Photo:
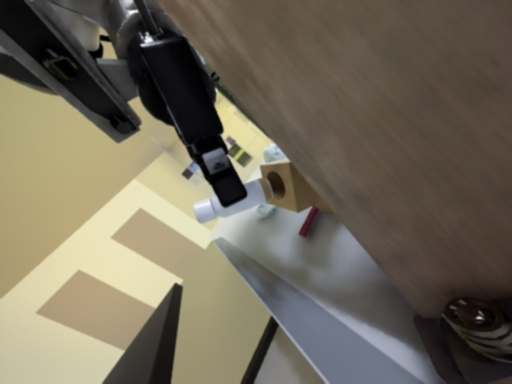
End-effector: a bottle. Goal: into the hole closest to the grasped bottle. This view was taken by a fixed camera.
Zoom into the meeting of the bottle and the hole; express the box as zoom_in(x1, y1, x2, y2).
zoom_in(170, 120, 310, 260)
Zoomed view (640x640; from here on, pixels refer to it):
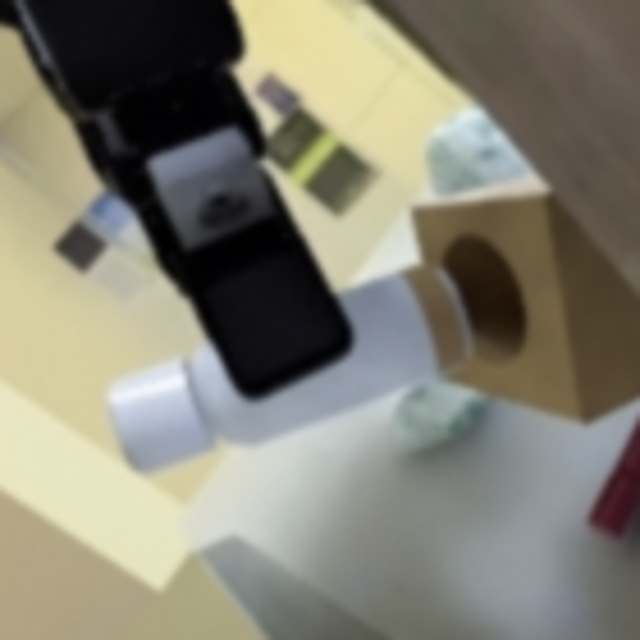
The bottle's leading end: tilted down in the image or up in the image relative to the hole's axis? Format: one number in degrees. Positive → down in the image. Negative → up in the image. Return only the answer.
-1
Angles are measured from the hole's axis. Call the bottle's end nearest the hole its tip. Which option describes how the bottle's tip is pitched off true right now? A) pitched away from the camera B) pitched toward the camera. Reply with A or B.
B
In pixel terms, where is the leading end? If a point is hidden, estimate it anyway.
(451, 312)
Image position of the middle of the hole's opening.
(480, 301)
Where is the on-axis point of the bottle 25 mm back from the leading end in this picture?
(328, 356)
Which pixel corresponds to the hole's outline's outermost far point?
(447, 312)
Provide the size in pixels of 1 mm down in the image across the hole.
5.1
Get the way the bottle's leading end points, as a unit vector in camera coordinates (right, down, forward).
[0.93, -0.33, 0.18]
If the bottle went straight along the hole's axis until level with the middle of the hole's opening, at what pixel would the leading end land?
(480, 301)
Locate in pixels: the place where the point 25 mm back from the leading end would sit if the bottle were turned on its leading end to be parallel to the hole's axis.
(336, 352)
